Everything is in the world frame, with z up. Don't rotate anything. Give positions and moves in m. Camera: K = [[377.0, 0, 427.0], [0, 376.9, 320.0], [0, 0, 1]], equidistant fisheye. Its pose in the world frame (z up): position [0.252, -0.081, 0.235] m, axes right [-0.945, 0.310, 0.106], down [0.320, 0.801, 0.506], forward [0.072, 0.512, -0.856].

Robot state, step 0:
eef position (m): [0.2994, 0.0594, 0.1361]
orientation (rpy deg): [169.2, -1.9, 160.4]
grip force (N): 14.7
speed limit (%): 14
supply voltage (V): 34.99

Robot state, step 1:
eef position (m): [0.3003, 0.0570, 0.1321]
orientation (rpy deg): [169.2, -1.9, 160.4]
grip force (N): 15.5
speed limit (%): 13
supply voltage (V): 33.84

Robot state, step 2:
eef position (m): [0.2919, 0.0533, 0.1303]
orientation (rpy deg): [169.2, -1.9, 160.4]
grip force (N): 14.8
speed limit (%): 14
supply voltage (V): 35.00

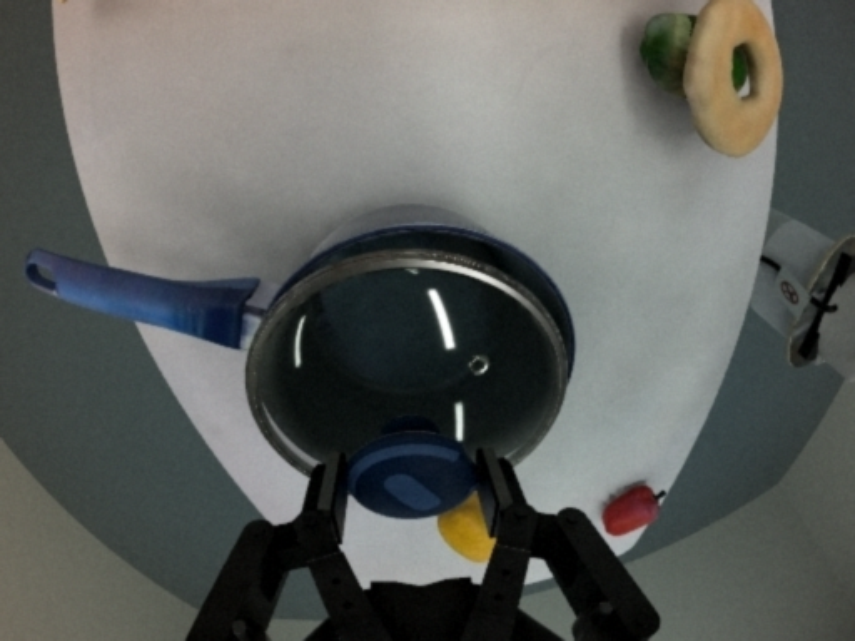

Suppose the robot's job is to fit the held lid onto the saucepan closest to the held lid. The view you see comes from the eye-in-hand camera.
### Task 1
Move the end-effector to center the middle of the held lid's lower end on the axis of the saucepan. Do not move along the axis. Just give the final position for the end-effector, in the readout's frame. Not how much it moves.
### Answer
[0.2826, 0.0470, 0.1303]
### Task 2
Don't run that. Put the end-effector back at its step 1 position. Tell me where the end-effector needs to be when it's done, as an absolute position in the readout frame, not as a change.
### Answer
[0.3003, 0.0570, 0.1321]
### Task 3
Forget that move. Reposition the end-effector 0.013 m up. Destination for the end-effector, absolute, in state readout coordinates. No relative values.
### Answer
[0.2919, 0.0533, 0.1433]
